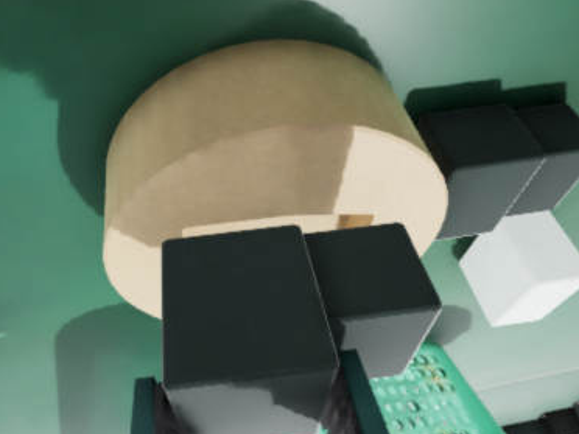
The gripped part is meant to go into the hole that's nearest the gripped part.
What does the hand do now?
Swing the gripped part's back end 5° farther from the camera, pivoting on its leading end. Move the gripped part 29.5 mm farther from the camera. Then push it straight in.

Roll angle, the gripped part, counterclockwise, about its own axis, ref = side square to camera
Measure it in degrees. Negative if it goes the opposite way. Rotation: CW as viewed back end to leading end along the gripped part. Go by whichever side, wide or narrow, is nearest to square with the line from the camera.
-9

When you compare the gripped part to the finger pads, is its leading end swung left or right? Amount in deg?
1° right
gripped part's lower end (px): [281, 276]
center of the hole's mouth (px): [276, 258]
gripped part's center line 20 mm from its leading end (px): [296, 339]
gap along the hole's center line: 24.8 mm
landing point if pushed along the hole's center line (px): [266, 210]
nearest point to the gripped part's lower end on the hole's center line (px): [290, 318]
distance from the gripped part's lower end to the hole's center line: 29.5 mm
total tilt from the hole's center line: 5°
